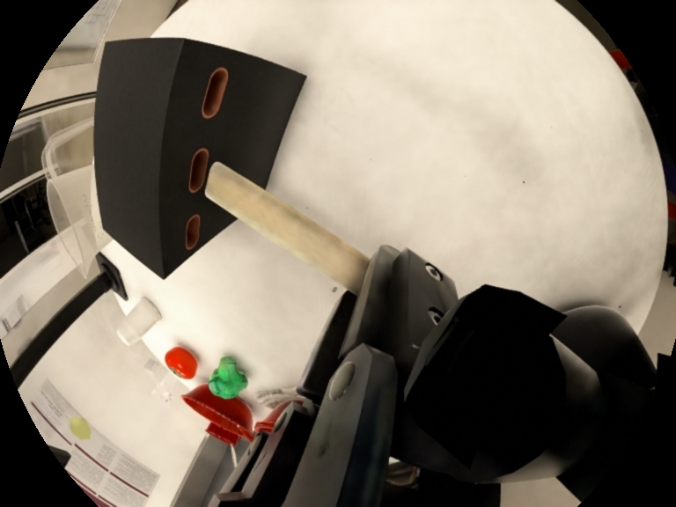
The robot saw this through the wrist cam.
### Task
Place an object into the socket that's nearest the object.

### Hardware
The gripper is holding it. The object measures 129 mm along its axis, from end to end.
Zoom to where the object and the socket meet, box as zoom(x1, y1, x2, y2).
zoom(80, 60, 320, 300)
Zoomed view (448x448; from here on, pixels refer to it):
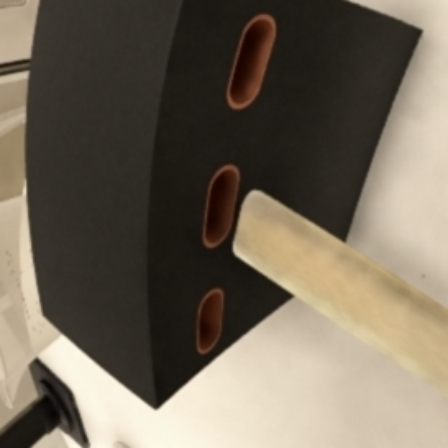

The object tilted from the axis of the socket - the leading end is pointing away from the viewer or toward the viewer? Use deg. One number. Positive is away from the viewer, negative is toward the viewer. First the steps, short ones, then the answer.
Leading end at (243, 221)
30 mm back along its center line: (380, 311)
If it were straight, that would be at (390, 294)
The difference has a component of 0.0 px toward the viewer
At about 1.3 px/mm, that's 0.0 / 1.3 = 0.0 mm
Its back end leans asin(0.0 / 30) = 0° that way
Final answer: 0

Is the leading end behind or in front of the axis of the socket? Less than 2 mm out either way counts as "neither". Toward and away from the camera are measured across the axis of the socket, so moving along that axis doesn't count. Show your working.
Leading end at (243, 221), socket at (220, 207)
Gap along the axis ≈ 8.7 mm
Pushed straight in, it lands at (209, 204)
Its miss has a component of 11.3 px toward the viewer
Scale that way ≈ 3.03 px/mm
Offset = 11.3 / 3.03 = 3.7 mm
Final answer: in front

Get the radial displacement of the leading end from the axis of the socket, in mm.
3.8 mm
